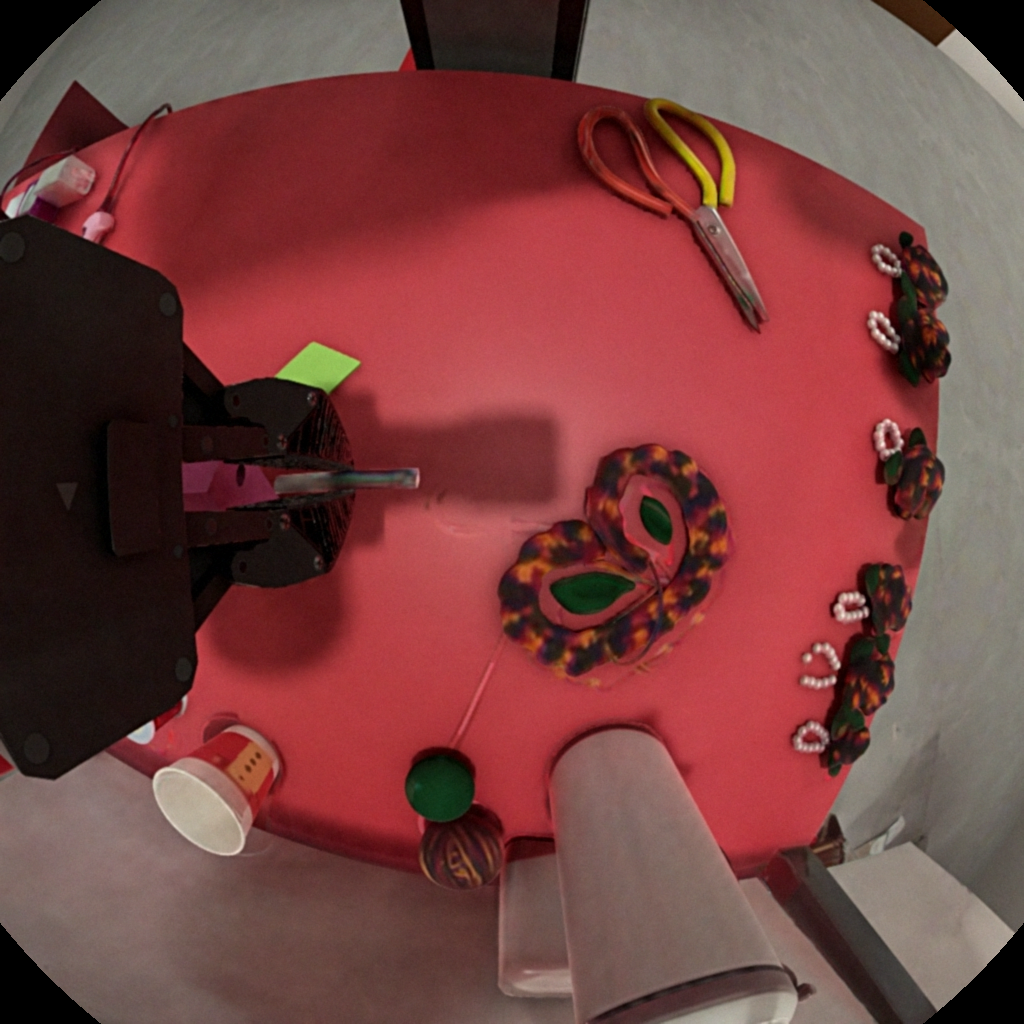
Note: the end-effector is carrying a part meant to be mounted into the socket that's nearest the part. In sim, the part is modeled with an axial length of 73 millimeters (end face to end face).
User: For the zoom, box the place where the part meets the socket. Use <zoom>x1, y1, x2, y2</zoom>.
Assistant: <zoom>170, 400, 340, 570</zoom>
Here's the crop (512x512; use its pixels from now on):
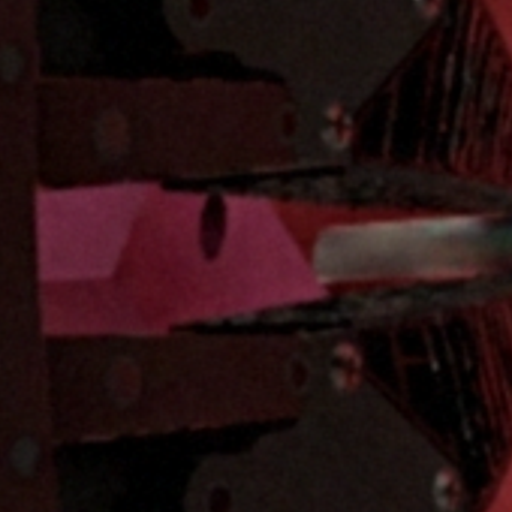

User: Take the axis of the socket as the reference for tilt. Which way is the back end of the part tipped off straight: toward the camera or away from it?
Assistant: The back end is tipped toward the camera.

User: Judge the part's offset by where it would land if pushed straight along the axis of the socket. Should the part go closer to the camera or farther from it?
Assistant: Farther

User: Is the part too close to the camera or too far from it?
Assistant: Too close
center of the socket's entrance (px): [213, 225]
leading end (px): [323, 254]
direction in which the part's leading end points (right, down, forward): [-0.99, 0.02, 0.10]
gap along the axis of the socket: 23.1 mm
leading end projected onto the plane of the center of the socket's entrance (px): [208, 258]
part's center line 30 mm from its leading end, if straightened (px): [490, 249]
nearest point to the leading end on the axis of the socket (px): [327, 220]
